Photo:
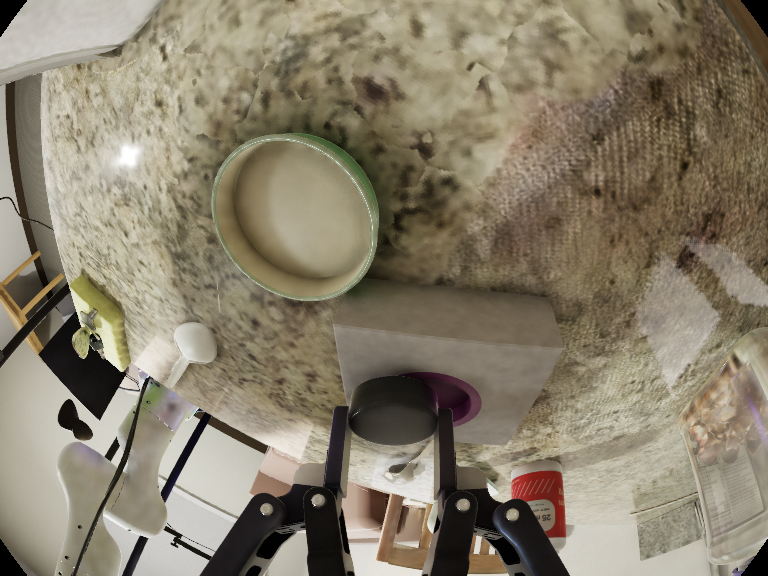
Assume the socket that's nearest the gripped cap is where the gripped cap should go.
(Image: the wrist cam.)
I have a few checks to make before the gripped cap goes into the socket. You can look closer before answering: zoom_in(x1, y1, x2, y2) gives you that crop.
zoom_in(210, 230, 490, 510)
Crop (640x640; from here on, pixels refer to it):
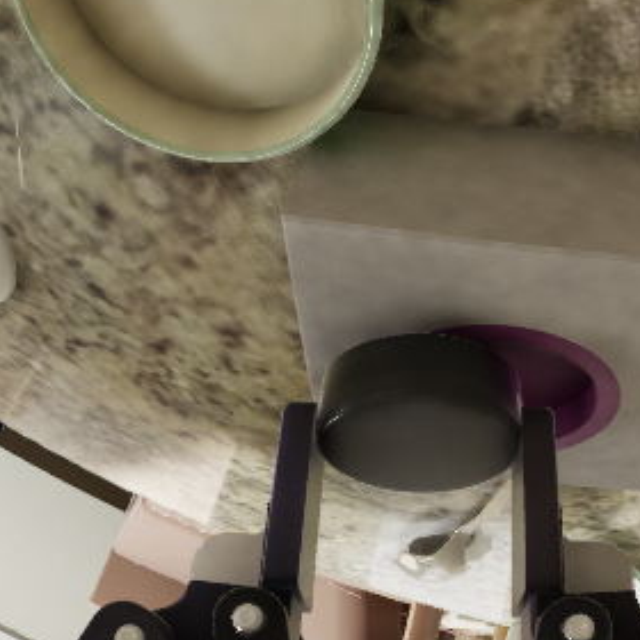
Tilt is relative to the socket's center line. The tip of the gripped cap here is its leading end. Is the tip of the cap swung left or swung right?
It's swung left.
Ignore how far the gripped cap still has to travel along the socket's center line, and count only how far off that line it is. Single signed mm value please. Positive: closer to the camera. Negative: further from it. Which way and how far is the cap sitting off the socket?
5.6
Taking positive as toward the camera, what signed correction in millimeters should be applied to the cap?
-5.6 mm
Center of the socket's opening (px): (499, 398)
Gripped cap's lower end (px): (421, 391)
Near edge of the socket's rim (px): (512, 341)
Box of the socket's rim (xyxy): [402, 339, 598, 445]
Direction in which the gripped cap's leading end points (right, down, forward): [0.04, -0.59, 0.81]
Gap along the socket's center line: 4.5 mm
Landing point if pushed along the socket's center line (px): (424, 373)
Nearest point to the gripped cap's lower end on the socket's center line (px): (497, 416)
